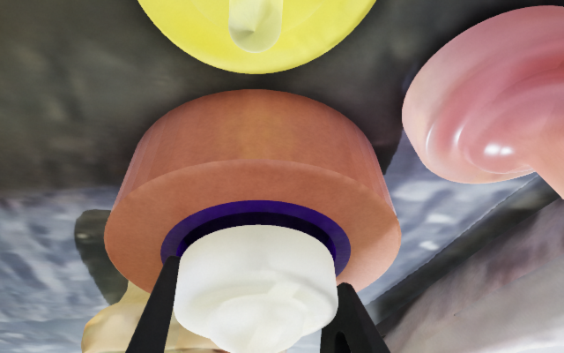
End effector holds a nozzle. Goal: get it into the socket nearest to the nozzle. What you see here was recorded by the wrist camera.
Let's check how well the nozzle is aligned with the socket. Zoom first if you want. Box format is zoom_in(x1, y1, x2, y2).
zoom_in(90, 13, 430, 353)
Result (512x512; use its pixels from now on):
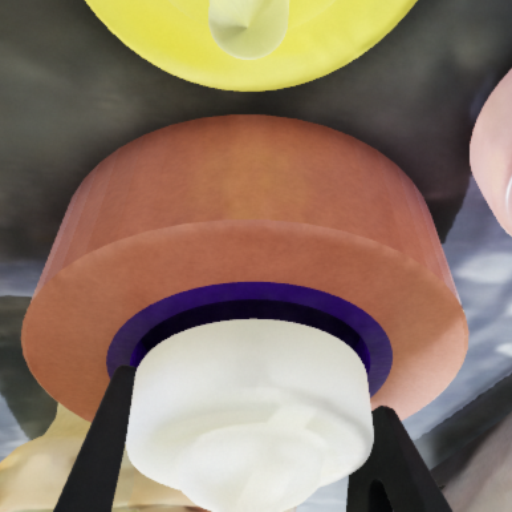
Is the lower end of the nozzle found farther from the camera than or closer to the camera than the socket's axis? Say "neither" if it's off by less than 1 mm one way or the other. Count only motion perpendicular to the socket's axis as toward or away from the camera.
farther
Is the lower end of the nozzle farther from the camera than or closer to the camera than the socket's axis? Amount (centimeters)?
farther, 0.26 cm
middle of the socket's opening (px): x=251, y=375
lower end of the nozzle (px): x=251, y=384
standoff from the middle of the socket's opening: 0.10 cm
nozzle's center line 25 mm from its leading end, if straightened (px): x=249, y=499
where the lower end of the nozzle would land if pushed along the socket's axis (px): x=251, y=381
